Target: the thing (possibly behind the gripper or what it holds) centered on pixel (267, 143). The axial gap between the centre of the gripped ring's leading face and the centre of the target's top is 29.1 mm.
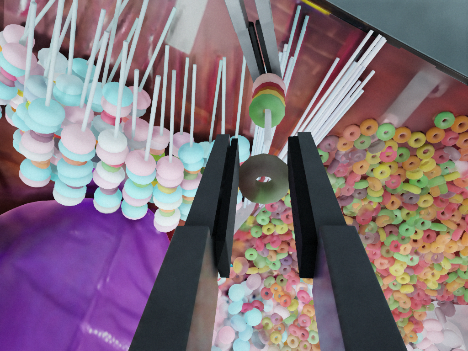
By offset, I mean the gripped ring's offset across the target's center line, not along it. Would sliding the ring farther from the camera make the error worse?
No
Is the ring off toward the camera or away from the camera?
toward the camera
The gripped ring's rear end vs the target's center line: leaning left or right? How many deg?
right, 1 deg
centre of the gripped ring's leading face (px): [263, 172]
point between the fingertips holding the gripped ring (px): [263, 152]
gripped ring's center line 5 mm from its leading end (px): [263, 181]
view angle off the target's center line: 30 deg
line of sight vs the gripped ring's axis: 35 deg
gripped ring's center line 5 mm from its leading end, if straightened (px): [263, 181]
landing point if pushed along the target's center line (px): [264, 132]
